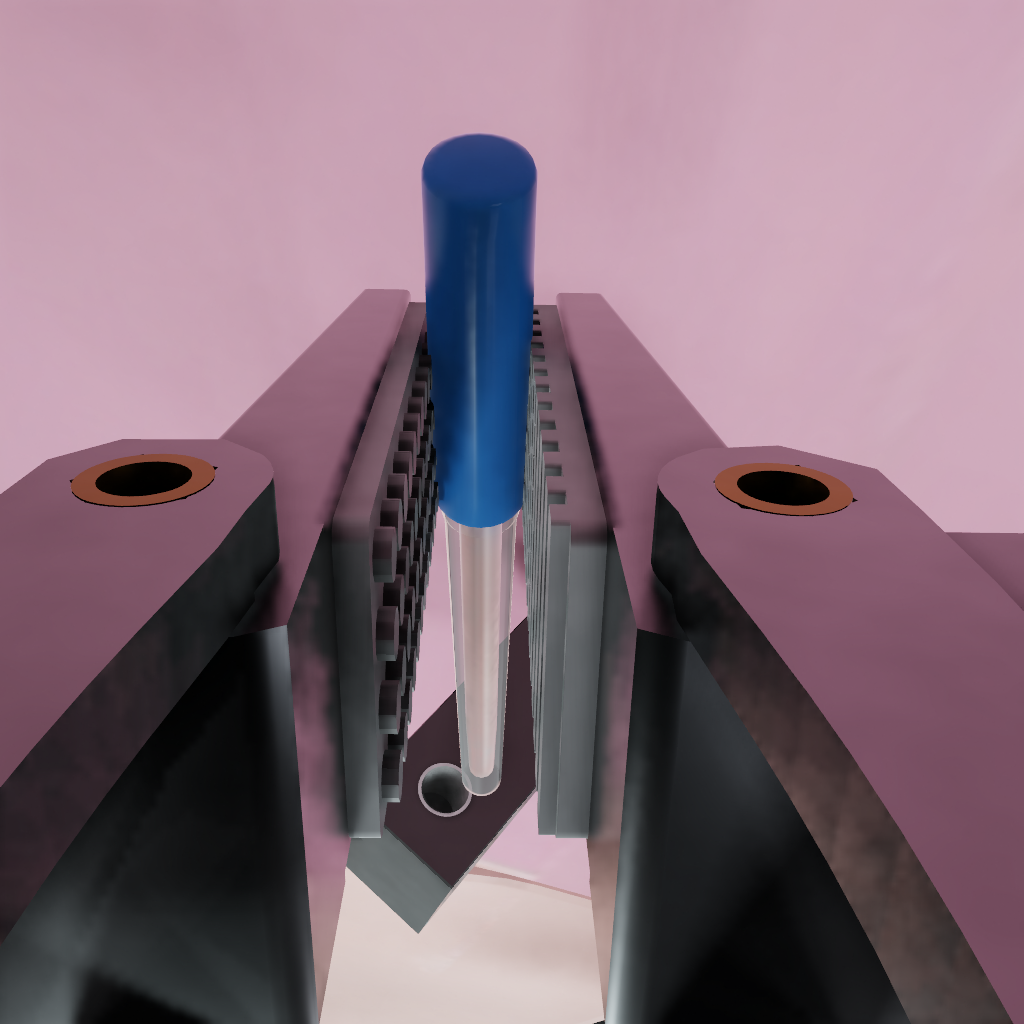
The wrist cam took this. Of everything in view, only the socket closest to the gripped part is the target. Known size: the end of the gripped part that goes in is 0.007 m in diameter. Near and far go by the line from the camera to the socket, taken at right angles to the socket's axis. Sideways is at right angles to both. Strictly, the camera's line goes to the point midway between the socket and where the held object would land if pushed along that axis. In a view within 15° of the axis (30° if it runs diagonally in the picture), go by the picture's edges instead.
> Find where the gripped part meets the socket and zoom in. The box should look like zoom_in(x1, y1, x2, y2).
zoom_in(350, 690, 620, 960)
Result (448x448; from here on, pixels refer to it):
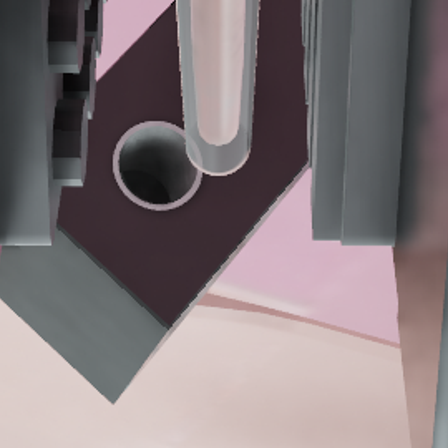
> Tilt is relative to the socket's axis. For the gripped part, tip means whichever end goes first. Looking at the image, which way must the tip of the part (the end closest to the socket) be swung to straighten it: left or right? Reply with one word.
left
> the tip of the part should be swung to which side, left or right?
left
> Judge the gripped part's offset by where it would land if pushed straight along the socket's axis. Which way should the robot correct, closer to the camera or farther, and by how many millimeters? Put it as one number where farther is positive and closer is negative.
+8 mm
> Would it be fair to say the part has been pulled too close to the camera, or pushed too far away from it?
pulled
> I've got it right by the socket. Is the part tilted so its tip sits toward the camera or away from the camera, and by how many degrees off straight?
Tip away from the camera, 6°
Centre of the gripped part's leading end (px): (218, 147)
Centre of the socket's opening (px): (158, 164)
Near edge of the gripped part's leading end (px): (202, 175)
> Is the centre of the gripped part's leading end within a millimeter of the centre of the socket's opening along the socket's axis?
No
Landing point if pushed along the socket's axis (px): (157, 244)
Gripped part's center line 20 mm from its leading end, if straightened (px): (265, 72)
